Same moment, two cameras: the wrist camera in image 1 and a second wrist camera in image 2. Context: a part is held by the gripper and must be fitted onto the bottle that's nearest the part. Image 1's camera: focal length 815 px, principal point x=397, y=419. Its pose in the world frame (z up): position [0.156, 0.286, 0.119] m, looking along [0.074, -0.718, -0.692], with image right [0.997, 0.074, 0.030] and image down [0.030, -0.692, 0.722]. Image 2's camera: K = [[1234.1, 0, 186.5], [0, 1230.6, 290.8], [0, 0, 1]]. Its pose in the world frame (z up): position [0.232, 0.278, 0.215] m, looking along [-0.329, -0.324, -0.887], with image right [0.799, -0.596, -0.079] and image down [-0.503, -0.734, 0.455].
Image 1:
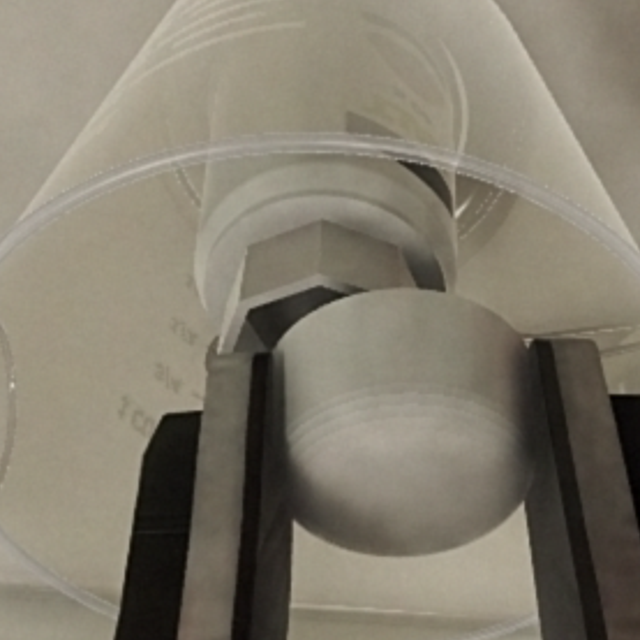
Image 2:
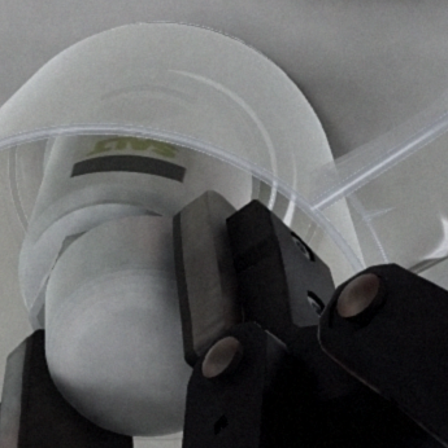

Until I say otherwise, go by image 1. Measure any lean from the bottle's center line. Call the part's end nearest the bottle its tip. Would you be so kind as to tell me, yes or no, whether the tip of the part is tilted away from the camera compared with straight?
No
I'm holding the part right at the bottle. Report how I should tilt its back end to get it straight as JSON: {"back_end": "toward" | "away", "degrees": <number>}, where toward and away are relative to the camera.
{"back_end": "toward", "degrees": 4}
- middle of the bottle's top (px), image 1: x=323, y=362
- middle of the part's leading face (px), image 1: x=399, y=391
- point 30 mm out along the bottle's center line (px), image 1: x=313, y=568
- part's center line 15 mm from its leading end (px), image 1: x=404, y=494
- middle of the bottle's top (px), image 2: x=109, y=325
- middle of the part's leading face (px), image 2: x=150, y=309
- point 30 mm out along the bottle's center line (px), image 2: x=80, y=429
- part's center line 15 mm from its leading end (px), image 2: x=144, y=362
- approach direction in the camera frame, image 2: [0.08, -0.46, 0.89]
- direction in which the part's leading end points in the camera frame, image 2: [0.03, -0.50, 0.87]
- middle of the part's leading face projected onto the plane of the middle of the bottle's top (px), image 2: x=153, y=294
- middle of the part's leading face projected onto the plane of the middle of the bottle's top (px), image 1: x=398, y=362
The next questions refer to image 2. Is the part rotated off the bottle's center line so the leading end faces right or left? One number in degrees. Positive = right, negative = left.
-3
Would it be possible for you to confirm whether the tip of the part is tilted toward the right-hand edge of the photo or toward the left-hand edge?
It is tilted toward the left-hand edge.
